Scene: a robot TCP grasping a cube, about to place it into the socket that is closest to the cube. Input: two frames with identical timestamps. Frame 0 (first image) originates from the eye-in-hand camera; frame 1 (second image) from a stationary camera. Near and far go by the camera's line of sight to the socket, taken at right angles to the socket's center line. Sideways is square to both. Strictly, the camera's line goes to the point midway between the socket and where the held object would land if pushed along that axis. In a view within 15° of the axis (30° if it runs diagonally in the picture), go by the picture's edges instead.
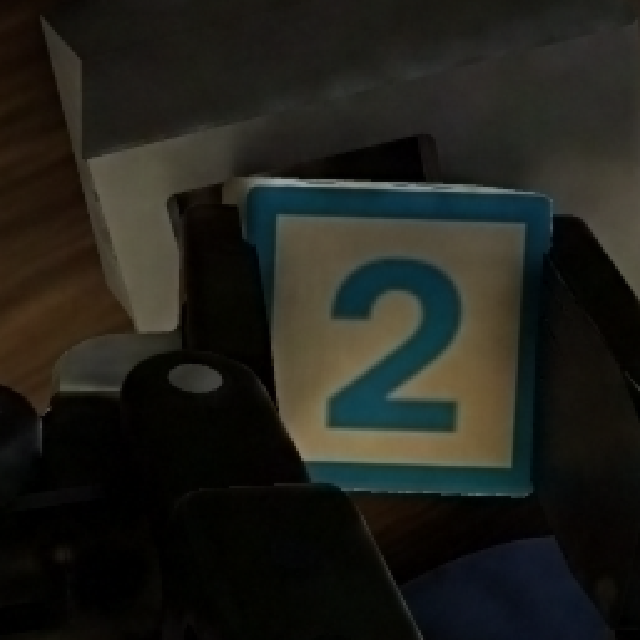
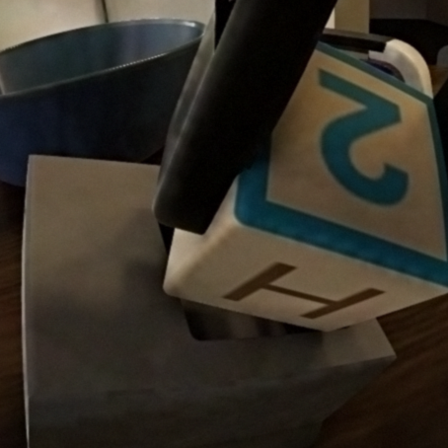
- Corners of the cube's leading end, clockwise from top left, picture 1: [221, 176], [480, 184], [465, 439], [211, 431]
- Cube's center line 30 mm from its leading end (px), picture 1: [392, 342]
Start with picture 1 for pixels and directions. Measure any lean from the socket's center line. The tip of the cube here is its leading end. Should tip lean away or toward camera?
toward
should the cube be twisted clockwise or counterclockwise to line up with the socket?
counterclockwise
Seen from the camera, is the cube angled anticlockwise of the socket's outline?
No
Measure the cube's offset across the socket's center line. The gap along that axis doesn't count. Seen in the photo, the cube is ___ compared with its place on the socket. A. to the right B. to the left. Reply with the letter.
A
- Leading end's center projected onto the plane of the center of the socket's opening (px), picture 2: [243, 263]
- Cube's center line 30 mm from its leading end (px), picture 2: [364, 142]
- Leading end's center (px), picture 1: [344, 309]
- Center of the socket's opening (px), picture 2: [250, 262]
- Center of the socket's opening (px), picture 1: [322, 277]
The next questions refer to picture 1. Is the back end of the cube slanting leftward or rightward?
It slants rightward.
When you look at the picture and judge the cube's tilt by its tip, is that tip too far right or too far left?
The tip is too far left.
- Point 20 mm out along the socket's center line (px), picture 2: [297, 178]
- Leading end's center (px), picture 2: [261, 231]
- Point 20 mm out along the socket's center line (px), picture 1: [347, 369]
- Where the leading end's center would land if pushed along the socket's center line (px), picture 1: [335, 273]
